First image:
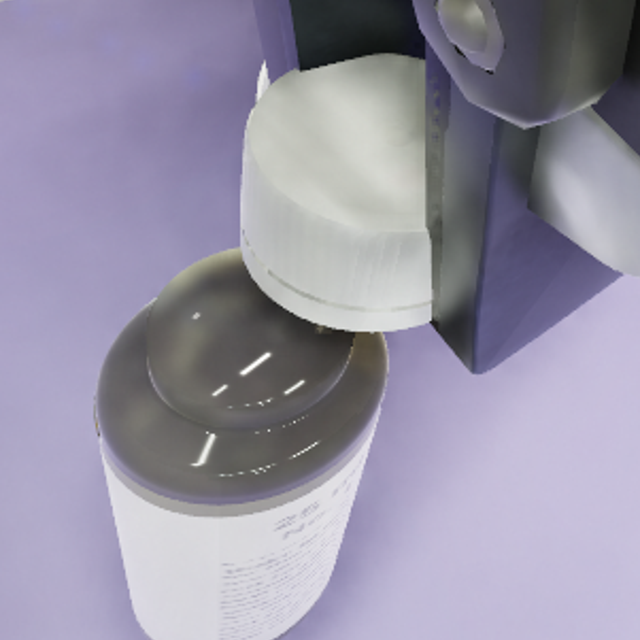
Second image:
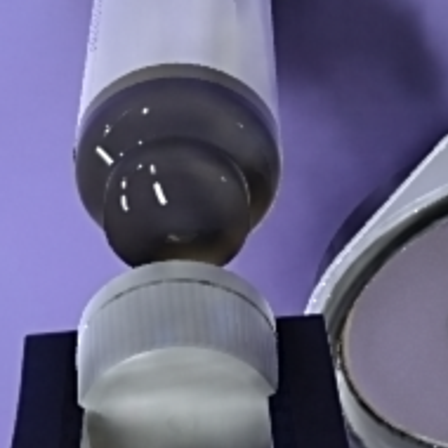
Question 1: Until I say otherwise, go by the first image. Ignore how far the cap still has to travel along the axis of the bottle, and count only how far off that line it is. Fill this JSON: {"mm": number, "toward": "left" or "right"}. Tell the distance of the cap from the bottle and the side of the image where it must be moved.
{"mm": 8.6, "toward": "left"}
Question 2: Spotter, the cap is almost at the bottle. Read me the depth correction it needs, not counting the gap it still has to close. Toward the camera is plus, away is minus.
+5.2 mm
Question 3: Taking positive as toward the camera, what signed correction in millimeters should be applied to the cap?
+5.2 mm
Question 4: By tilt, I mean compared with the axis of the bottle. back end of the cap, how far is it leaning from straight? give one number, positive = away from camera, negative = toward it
+2°
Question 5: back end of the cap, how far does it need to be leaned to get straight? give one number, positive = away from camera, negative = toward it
-2°
